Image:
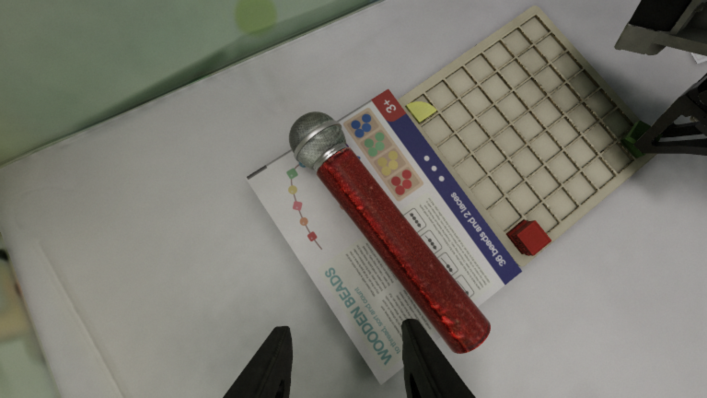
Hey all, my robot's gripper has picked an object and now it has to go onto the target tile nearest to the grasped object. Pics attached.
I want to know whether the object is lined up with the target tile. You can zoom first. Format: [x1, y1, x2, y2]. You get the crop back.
[570, 70, 670, 170]
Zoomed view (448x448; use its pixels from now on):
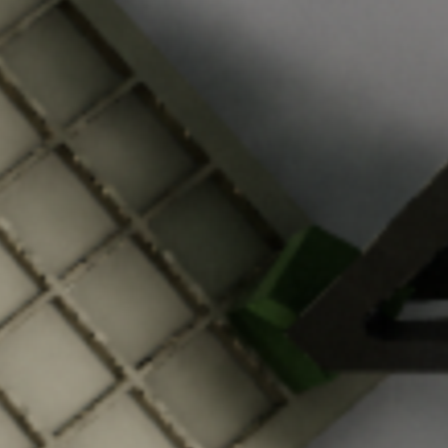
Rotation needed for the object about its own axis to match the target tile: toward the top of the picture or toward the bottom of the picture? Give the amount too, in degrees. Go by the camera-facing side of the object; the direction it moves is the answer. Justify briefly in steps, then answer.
Across its leading end, its midline runs from (268, 271) to (372, 330)
Matched to the target tile, that would run from (275, 263) to (366, 338)
So it's rolled about 13° toward the bottom of the picture
Answer: up, 13 degrees
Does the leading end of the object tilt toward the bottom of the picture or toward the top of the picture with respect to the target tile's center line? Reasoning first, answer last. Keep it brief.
Leading end at (320, 300)
10 mm back along its center line: (363, 279)
If it were straight, that would be at (368, 284)
The difference has a component of 6.5 px toward the top of the picture
At about 4.44 px/mm, that's 6.5 / 4.44 = 1.5 mm
Its rear end leans asin(1.5 / 10) = 9° that way, so its leading end points toward the bottom of the picture
Answer: down
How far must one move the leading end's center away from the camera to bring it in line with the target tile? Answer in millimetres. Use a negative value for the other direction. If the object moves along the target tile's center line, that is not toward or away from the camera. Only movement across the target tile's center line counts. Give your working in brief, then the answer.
Leading end at (320, 300), target tile at (328, 313)
Gap along the axis ≈ 5.3 mm
Pushed straight on, it lands at (296, 308)
Its miss has a component of 27.7 px nearer to the camera
Scale that way ≈ 3.74 px/mm
Offset = 27.7 / 3.74 = 7.4 mm
Answer: 7.4
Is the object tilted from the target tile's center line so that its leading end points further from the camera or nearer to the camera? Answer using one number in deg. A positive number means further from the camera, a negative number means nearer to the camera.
2
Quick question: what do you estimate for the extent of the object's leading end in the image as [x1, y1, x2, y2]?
[244, 234, 395, 368]
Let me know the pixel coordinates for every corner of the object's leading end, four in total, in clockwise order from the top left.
(291, 234), (395, 293), (349, 368), (244, 308)
